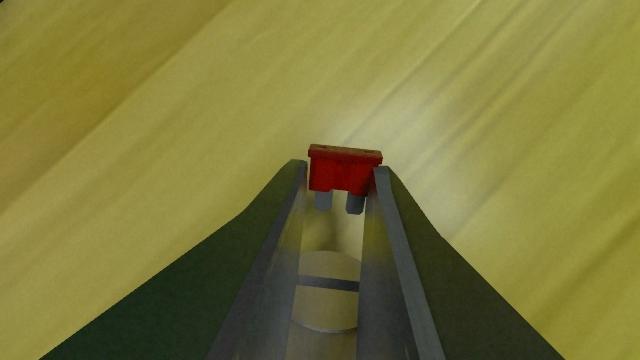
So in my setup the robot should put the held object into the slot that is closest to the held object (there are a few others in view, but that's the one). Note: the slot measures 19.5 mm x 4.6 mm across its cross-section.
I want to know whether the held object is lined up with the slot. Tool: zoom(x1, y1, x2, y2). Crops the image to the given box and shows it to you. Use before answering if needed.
zoom(240, 130, 460, 350)
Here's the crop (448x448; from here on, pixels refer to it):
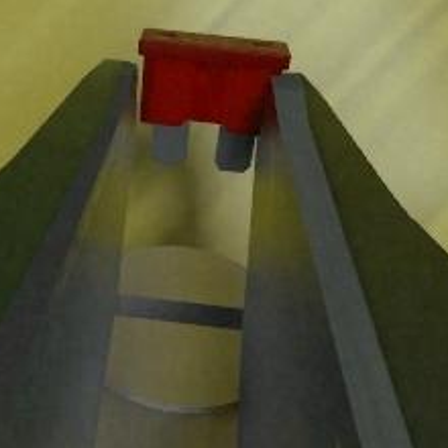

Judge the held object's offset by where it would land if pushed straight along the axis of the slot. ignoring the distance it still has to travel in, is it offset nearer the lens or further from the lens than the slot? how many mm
further from the lens, 6.1 mm

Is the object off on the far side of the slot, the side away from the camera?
Yes
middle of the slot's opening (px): (181, 312)
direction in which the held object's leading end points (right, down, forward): [-0.08, 0.89, 0.44]
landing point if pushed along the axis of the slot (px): (184, 285)
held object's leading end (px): (199, 167)

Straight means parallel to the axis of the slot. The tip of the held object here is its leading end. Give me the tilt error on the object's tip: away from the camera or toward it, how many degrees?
Away from the camera, 5°

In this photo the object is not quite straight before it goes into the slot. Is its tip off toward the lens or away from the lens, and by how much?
Away from the lens, 5°
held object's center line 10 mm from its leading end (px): (206, 105)

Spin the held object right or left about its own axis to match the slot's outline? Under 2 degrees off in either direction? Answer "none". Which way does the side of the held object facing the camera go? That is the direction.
none
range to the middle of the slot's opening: 8.9 cm
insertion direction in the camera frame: [-0.09, 0.93, 0.36]
